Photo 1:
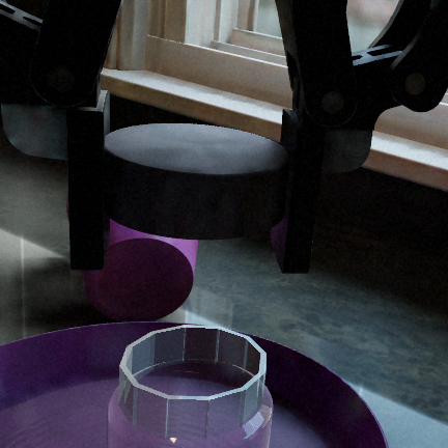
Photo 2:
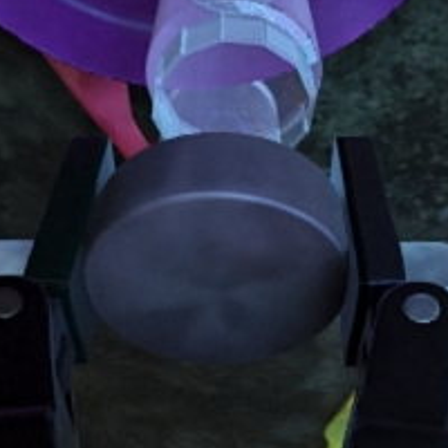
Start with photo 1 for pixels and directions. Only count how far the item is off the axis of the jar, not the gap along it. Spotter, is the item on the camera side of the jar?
No
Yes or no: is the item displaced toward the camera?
No
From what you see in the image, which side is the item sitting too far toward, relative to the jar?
The left
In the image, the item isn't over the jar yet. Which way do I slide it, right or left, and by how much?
Right, 2 mm
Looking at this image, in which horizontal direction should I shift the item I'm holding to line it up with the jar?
To the right.
